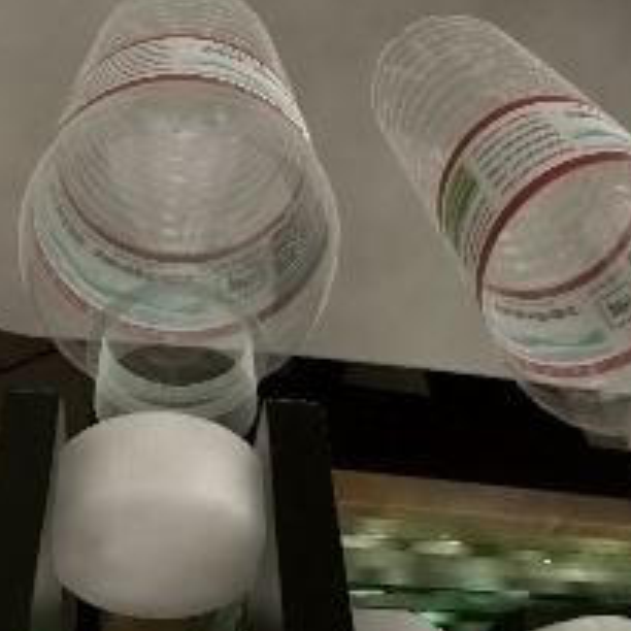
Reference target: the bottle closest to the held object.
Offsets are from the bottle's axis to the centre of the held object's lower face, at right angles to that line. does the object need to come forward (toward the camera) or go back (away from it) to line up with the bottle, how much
back, 1.9 mm
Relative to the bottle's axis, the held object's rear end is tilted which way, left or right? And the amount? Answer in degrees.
right, 1°
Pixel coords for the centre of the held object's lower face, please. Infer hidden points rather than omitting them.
(158, 491)
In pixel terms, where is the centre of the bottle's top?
(176, 359)
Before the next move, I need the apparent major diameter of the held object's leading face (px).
217 px
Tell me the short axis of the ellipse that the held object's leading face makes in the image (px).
142 px
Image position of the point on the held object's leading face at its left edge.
(50, 488)
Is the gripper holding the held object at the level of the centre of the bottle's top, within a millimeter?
no
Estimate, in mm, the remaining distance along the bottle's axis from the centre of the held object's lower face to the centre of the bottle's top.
29.0 mm
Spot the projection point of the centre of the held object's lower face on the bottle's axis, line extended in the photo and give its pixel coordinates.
(172, 501)
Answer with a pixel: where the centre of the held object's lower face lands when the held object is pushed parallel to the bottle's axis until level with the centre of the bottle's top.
(165, 349)
